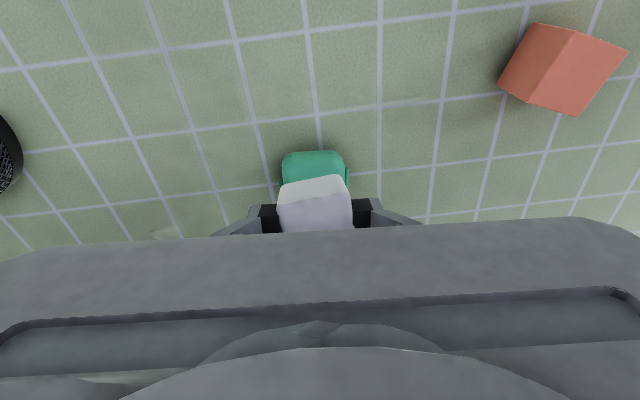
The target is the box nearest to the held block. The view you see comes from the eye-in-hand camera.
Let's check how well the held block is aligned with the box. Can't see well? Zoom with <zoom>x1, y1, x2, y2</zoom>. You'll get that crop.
<zoom>180, 70, 400, 290</zoom>
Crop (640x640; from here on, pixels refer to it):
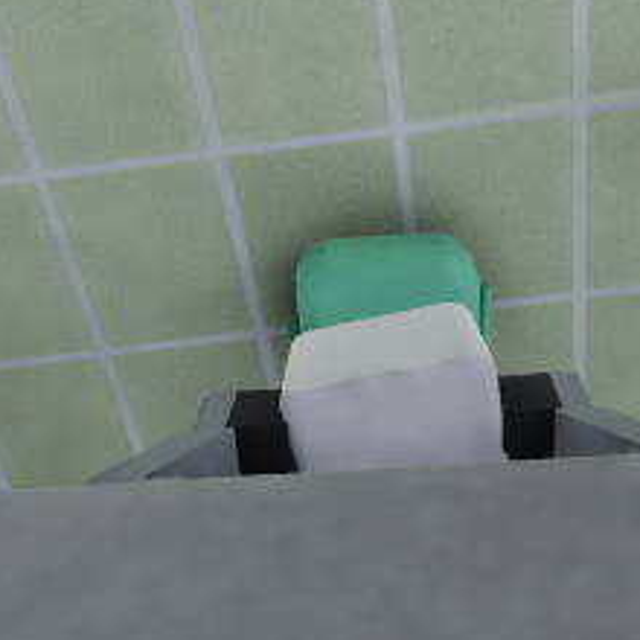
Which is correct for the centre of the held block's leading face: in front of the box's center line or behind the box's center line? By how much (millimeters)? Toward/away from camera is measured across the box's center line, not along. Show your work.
Leading end at [395, 393], box at [394, 362]
Gap along the axis ≈ 32.3 mm
Pushed straight on, it lands at [387, 302]
Its miss has a component of 60.4 px toward the viewer
Scale that way ≈ 3.77 px/mm
Offset = 60.4 / 3.77 = 16.0 mm
=> In front, 16.0 mm
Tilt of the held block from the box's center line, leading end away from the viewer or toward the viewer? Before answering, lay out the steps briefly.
Leading end at [395, 393]
20 mm back along its center line: [396, 445]
If it were straight, that would be at [401, 464]
The difference has a component of 17.5 px toward the viewer
At about 4.44 px/mm, that's 17.5 / 4.44 = 3.9 mm
Its tail end leans asin(3.9 / 20) = 11° that way, so its leading end points away from the viewer
=> Away
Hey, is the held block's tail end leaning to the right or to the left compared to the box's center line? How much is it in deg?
Left, 1 degree
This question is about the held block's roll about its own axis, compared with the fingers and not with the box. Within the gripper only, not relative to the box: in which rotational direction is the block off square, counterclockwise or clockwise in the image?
Counterclockwise
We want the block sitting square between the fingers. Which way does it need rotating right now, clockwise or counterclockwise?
It needs rotating clockwise, by 9°.
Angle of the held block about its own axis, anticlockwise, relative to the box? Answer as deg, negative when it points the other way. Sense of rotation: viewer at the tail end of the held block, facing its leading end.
+9
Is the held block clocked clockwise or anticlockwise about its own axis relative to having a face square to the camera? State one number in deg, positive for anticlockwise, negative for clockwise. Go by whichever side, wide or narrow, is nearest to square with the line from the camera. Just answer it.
+10
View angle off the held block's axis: 26 degrees
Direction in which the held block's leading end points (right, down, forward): [-0.03, -0.43, 0.90]
